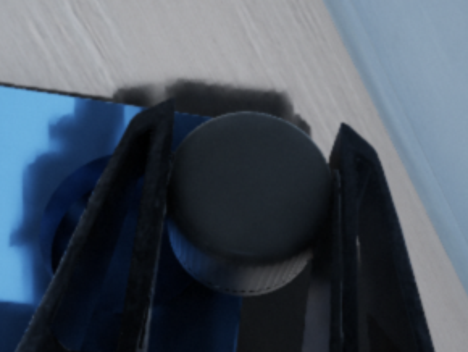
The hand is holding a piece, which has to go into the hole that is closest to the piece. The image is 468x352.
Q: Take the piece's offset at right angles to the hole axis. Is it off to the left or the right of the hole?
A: right
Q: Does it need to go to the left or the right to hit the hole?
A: left
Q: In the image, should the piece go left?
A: Yes
